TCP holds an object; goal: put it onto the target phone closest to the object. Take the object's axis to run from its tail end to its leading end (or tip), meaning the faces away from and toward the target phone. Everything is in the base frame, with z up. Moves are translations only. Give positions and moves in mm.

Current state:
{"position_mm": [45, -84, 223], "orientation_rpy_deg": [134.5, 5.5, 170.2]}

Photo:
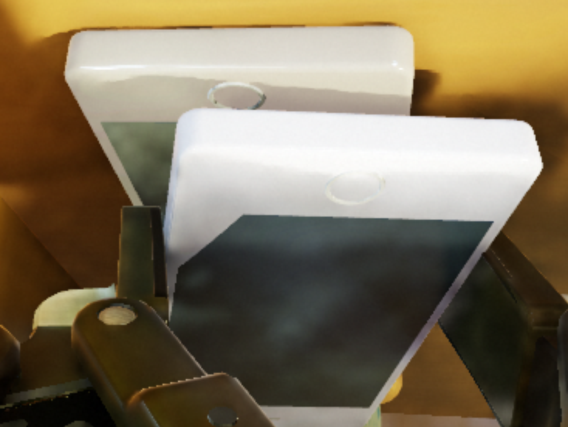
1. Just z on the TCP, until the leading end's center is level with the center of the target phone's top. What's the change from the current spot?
[0, 0, -16]
